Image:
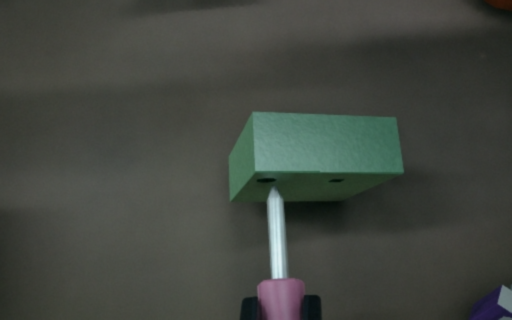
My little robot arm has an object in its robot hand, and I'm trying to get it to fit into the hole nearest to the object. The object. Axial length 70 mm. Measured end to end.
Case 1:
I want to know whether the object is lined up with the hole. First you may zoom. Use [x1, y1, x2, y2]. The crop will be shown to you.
[220, 160, 320, 260]
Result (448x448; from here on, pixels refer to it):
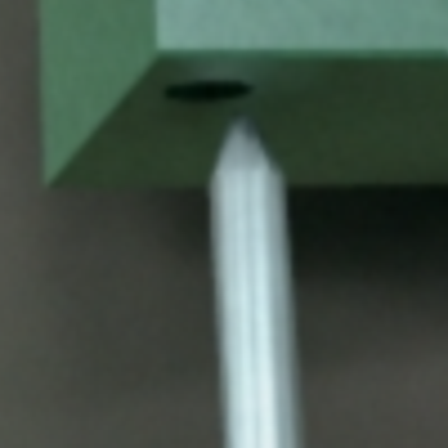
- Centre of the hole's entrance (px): (207, 91)
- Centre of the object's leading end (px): (242, 116)
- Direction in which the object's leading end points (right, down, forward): [-0.04, -0.90, 0.42]
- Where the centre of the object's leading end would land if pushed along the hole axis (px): (241, 101)
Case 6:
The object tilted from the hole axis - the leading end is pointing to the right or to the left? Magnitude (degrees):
0°
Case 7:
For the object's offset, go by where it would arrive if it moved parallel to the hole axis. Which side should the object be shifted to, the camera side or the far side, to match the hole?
The camera side, 5 mm.
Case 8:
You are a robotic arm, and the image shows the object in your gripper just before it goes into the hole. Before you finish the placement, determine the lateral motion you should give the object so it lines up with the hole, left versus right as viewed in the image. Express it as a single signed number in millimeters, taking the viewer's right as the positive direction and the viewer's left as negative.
-3 mm
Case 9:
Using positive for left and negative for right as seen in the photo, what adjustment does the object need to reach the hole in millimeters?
+3 mm
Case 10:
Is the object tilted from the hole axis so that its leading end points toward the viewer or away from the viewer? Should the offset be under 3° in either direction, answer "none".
Away
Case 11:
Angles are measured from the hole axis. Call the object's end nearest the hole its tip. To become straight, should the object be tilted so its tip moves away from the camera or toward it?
It should be tilted so its tip moves toward the camera.
